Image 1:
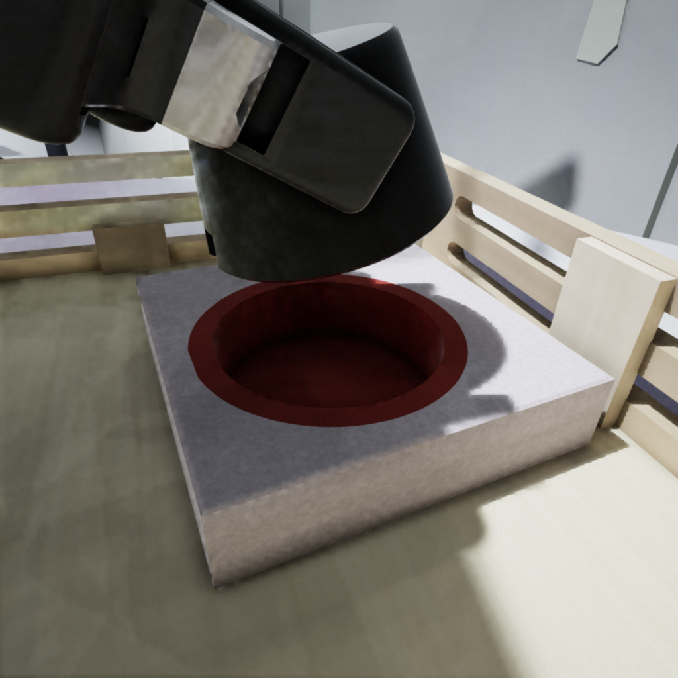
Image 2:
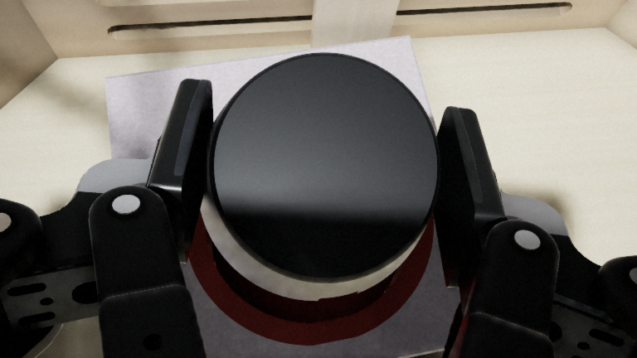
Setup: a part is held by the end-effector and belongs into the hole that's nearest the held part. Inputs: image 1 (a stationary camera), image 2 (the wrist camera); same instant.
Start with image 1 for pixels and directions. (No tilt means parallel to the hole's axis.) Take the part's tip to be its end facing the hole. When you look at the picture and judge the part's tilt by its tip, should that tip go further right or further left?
The tip should go further left.

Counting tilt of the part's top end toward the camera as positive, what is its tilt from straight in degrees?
3.6°

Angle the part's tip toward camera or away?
toward

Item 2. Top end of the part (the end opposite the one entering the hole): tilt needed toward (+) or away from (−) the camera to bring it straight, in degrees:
-3.6°

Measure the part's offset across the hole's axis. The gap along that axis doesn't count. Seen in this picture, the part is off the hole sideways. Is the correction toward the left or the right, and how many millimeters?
Toward the right, 0.7 mm
